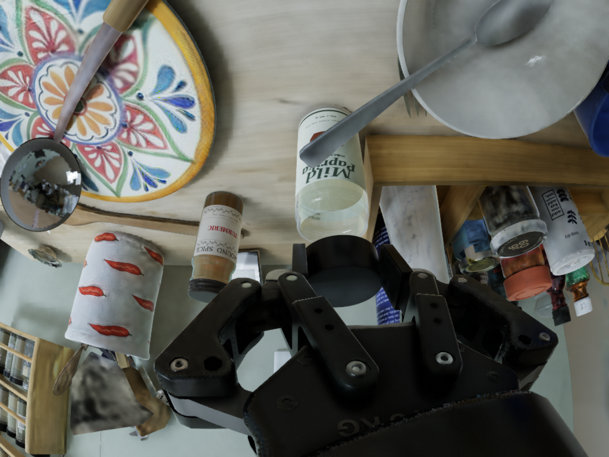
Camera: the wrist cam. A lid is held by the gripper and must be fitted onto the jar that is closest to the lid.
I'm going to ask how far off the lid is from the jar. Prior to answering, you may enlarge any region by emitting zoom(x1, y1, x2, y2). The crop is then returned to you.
zoom(290, 170, 440, 320)
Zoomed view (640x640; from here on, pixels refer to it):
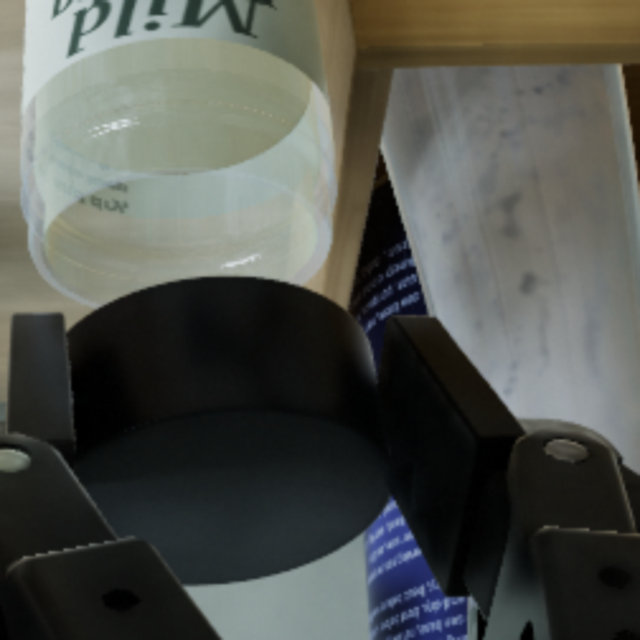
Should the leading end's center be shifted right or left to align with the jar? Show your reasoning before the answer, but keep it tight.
Leading end at [206, 384], jar at [181, 251]
Gap along the axis ≈ 15.7 mm
Pushed straight on, it lands at [202, 289]
Its miss has a component of 19.7 px right
Scale that way ≈ 6.77 px/mm
Offset = 19.7 / 6.77 = 2.9 mm
Answer: left
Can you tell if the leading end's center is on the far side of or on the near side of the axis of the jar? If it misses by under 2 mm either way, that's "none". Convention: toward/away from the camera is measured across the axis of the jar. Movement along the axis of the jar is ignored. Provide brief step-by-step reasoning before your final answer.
Leading end at [206, 384], jar at [181, 251]
Gap along the axis ≈ 15.7 mm
Pushed straight on, it lands at [202, 289]
Its miss has a component of 38.6 px to the far side
Scale that way ≈ 3.31 px/mm
Offset = 38.6 / 3.31 = 11.7 mm
Answer: far side
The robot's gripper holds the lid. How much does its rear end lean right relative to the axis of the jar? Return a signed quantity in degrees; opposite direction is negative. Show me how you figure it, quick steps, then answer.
Leading end at [206, 384]
20 mm back along its center line: [219, 502]
If it were straight, that would be at [211, 514]
The difference has a component of 8.9 px right
At about 7.25 px/mm, that's 8.9 / 7.25 = 1.2 mm
Its rear end leans asin(1.2 / 20) = 3° that way, so its leading end points left
Answer: 3
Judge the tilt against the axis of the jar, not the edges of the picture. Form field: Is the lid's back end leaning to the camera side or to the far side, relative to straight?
The back end leans 11° to the camera side.
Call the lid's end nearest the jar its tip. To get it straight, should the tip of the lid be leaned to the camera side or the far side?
Lean it 11° to the camera side.
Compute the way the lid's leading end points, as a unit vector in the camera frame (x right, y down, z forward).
[-0.02, -0.74, 0.67]
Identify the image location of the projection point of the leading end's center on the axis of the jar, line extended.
[184, 350]
